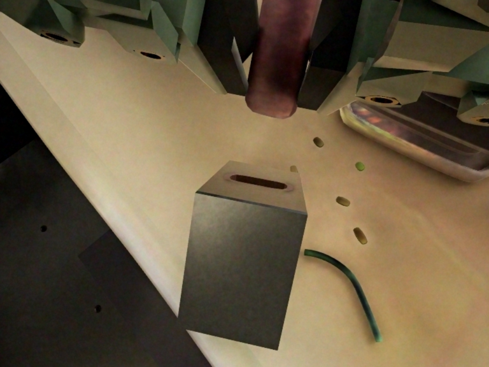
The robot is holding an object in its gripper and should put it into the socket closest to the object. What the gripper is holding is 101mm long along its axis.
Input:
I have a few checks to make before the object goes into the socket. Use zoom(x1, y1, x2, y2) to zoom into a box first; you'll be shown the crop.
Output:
zoom(150, 0, 440, 290)
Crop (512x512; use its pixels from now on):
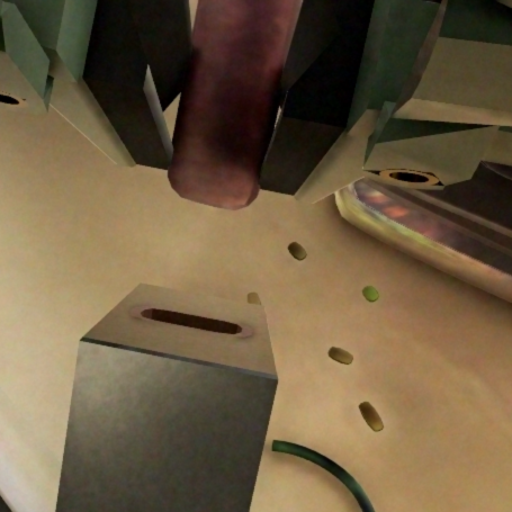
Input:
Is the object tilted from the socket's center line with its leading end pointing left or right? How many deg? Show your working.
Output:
Leading end at (211, 206)
30 mm back along its center line: (242, 43)
If it were straight, that would be at (240, 43)
The difference has a component of 2.1 px right
At about 5.41 px/mm, that's 2.1 / 5.41 = 0.4 mm
Its tail end leans asin(0.4 / 30) = 1° that way, so its leading end points left
=> 1° left
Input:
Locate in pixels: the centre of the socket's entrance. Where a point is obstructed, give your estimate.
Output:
(191, 320)
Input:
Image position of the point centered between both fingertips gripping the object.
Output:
(225, 123)
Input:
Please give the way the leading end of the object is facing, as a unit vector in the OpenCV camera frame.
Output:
[-0.18, 0.95, 0.24]
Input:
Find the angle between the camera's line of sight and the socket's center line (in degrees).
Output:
77
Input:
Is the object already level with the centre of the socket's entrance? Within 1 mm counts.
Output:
No
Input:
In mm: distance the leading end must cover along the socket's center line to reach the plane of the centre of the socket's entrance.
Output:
24.0 mm
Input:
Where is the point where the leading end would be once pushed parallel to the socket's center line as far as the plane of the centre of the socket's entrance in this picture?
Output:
(189, 323)
